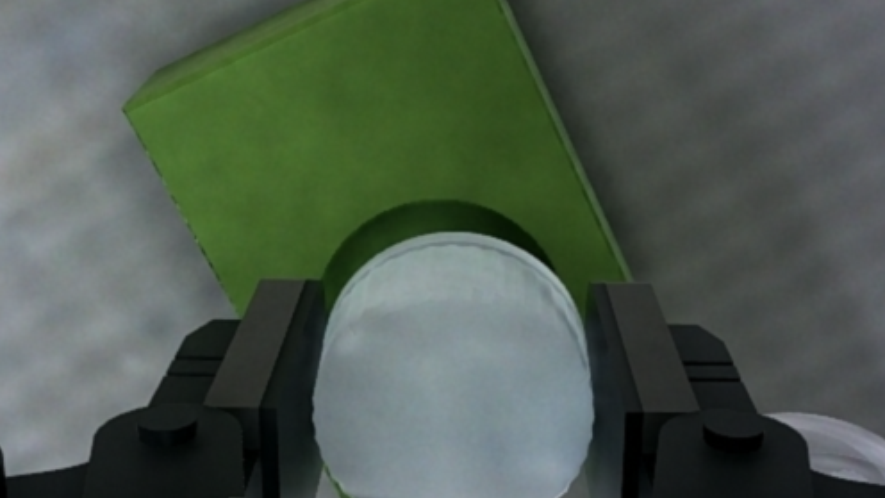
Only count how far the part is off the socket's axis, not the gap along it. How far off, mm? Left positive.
-2.0 mm
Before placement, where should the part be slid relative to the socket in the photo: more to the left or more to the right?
It should be slid more to the left.
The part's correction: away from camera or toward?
Away from the camera.
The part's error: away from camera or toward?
Toward the camera.
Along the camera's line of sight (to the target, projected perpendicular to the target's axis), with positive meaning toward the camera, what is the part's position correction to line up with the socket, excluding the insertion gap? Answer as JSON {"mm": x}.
{"mm": -10.5}
